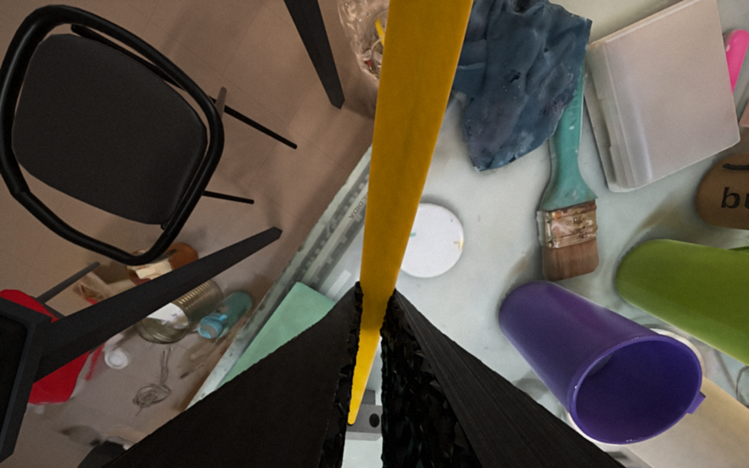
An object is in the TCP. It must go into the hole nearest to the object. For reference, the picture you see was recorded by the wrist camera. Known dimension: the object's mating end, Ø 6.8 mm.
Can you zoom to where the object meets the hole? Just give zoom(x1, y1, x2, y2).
zoom(290, 368, 390, 468)
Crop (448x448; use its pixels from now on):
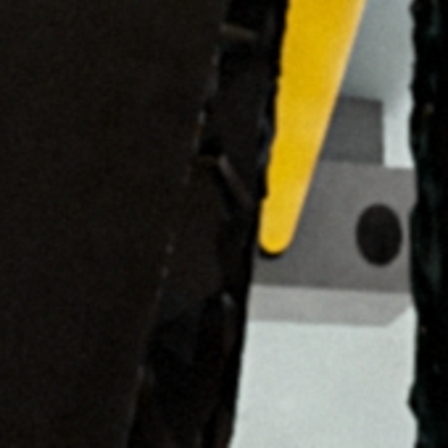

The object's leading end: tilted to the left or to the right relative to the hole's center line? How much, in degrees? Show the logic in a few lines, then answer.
Leading end at (275, 229)
50 mm back along its center line: (293, 136)
If it were straight, that would be at (322, 152)
The difference has a component of 29.2 px to the left
At about 6.59 px/mm, that's 29.2 / 6.59 = 4.4 mm
Its tail end leans asin(4.4 / 50) = 5° that way, so its leading end points to the right
Final answer: Right, 5 degrees

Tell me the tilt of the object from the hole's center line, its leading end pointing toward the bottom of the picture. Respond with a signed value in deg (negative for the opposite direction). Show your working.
Leading end at (275, 229)
50 mm back along its center line: (293, 136)
If it were straight, that would be at (322, 152)
The difference has a component of 14.1 px toward the top of the picture
At about 8.02 px/mm, that's 14.1 / 8.02 = 1.8 mm
Its tail end leans asin(1.8 / 50) = 2° that way, so its leading end points toward the bottom of the picture
Final answer: 2

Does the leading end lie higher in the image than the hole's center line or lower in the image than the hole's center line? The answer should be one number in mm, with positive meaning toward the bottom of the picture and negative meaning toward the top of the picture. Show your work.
Leading end at (275, 229), hole at (269, 227)
Gap along the axis ≈ 12.4 mm
Pushed straight in, it lands at (266, 244)
Its miss has a component of 17.2 px toward the bottom of the picture
Scale that way ≈ 6.73 px/mm
Offset = 17.2 / 6.73 = 2.6 mm
Final answer: 2.6

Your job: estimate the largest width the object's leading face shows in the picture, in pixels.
44 px

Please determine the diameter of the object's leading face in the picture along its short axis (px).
35 px

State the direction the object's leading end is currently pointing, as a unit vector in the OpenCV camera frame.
[-0.12, 0.78, 0.61]

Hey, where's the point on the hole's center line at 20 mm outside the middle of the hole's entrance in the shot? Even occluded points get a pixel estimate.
(284, 201)

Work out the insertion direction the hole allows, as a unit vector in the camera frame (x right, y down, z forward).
[-0.20, 0.75, 0.63]
